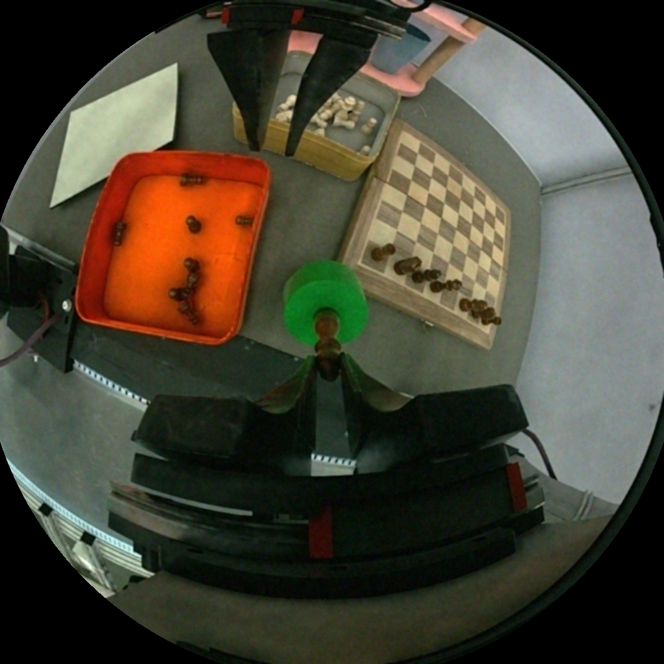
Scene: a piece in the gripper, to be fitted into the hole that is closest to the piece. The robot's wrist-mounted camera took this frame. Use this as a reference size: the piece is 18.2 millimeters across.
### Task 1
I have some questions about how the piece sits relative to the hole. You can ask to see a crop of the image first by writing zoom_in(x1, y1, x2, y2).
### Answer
zoom_in(230, 250, 400, 420)
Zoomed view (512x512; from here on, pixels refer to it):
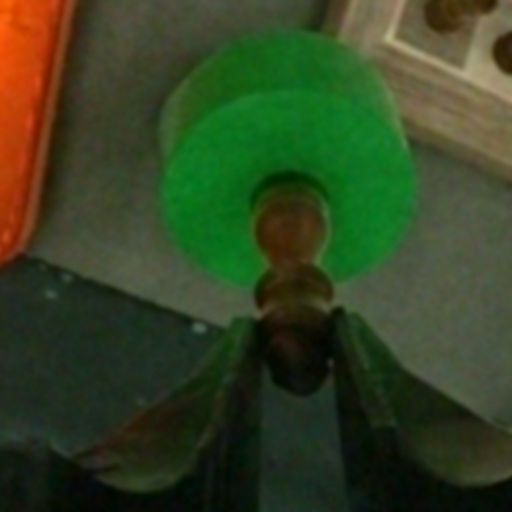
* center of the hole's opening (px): (289, 203)
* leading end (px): (290, 213)
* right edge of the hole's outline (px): (329, 200)
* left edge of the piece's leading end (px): (253, 216)
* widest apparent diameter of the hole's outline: 80 px
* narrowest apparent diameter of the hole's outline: 63 px
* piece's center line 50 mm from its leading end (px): (297, 363)
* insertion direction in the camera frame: [-0.06, -0.66, 0.75]
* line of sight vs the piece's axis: 35°
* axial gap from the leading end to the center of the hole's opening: 15.2 mm
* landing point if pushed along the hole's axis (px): (288, 177)
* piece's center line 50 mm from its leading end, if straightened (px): (301, 375)
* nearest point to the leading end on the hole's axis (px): (291, 240)

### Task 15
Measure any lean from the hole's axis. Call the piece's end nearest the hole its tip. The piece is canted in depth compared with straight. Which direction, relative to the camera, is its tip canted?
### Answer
Away from the camera

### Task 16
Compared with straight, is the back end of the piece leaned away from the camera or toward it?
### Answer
Toward the camera

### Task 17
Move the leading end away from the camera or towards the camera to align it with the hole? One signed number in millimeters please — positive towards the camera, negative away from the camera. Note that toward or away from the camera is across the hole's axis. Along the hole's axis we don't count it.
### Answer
-8.7

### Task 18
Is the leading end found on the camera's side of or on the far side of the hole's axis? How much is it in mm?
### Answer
camera's side, 8.7 mm
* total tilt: 4°
